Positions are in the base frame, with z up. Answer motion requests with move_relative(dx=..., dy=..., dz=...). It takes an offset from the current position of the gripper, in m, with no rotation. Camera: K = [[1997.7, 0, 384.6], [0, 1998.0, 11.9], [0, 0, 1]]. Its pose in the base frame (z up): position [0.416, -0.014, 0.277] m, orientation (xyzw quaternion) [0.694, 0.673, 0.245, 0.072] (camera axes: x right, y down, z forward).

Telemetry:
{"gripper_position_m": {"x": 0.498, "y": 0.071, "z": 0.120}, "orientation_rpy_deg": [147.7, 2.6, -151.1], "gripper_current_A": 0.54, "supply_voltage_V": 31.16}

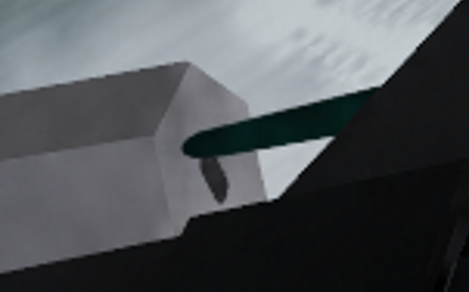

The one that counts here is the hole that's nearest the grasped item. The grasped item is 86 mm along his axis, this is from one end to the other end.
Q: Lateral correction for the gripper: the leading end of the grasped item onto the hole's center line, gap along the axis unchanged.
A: move_relative(dx=0.006, dy=0.005, dz=-0.003)
